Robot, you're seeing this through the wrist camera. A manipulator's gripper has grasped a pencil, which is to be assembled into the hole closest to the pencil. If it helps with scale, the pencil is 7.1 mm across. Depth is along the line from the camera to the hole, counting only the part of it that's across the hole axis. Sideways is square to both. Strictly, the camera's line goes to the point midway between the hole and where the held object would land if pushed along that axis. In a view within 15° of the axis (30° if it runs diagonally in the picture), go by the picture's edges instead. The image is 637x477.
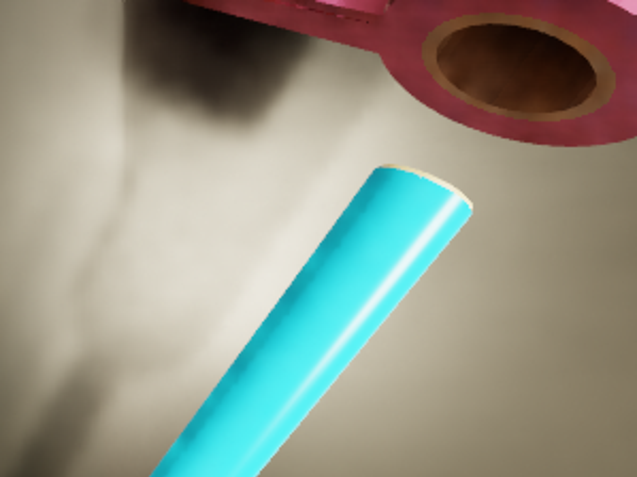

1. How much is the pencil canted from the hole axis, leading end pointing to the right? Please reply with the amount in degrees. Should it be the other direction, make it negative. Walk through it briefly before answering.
Leading end at (424, 187)
20 mm back along its center line: (240, 424)
If it were straight, that would be at (244, 428)
The difference has a component of 5.9 px to the left
At about 12.47 px/mm, that's 5.9 / 12.47 = 0.5 mm
Its tail end leans asin(0.5 / 20) = 1° that way, so its leading end points to the right
=> 1
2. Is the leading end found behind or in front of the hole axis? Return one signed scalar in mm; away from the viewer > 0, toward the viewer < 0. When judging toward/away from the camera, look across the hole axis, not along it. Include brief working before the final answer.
Leading end at (424, 187), hole at (510, 71)
Gap along the axis ≈ 8.6 mm
Pushed straight in, it lands at (521, 57)
Its miss has a component of 17.9 px toward the viewer
Scale that way ≈ 9.31 px/mm
Offset = 17.9 / 9.31 = 1.9 mm
=> -1.9
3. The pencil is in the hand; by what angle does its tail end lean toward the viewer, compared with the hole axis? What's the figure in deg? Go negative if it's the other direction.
-4
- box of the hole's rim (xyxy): [435, 23, 596, 113]
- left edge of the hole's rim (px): (437, 45)
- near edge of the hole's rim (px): (540, 31)
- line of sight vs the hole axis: 65°
